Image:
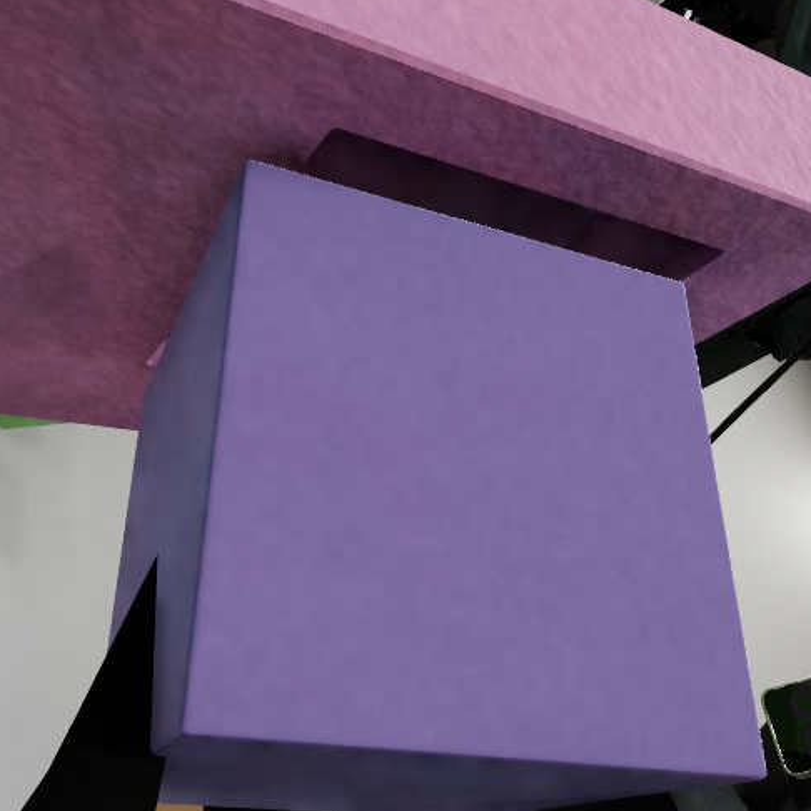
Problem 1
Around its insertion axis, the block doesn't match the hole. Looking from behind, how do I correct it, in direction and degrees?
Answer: Clockwise by 8°

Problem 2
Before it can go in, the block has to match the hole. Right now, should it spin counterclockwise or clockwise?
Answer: clockwise

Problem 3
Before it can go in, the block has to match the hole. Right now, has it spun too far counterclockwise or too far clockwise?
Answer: counterclockwise

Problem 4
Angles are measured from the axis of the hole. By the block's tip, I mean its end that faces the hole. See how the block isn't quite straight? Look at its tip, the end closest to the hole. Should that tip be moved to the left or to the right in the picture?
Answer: Left

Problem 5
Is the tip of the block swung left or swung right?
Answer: It's swung right.

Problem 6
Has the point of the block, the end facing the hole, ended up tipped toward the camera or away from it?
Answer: Away from it

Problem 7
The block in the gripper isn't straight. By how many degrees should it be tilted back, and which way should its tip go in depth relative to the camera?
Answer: 5°, tip toward the camera

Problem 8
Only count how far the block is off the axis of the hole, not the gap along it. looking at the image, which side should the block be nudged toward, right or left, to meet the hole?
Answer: right

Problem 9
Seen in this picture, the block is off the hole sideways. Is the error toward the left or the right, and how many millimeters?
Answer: Toward the left, 5 mm

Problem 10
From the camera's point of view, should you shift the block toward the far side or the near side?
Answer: The far side

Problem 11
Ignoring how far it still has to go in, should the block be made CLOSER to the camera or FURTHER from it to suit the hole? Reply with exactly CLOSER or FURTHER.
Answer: FURTHER
